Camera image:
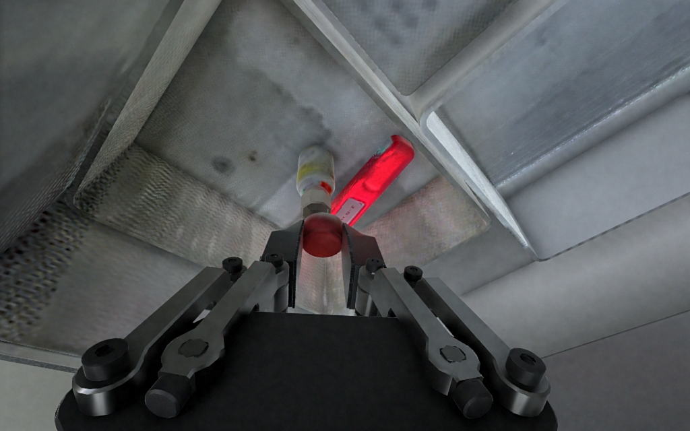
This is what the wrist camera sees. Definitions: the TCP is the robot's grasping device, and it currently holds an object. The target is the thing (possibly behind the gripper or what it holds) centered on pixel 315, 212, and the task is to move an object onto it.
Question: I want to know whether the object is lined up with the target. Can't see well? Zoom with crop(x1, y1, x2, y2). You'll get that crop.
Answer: crop(280, 180, 380, 280)
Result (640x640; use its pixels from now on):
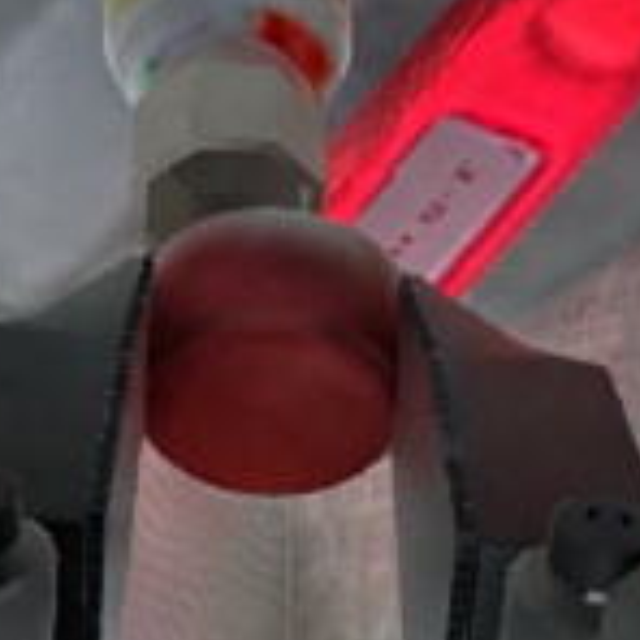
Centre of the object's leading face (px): (276, 301)
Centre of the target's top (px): (226, 210)
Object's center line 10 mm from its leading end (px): (269, 388)
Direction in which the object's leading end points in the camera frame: [0.01, -0.69, 0.73]
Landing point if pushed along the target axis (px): (275, 242)

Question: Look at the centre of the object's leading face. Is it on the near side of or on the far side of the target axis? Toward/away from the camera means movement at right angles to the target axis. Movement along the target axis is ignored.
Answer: Far side

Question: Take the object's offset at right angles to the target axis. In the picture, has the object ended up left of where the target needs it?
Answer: No

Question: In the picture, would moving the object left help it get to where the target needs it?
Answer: Yes

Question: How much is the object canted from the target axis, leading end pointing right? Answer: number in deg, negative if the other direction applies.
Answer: 4.4

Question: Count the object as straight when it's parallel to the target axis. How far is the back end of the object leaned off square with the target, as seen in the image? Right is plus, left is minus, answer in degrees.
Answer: -4.4°
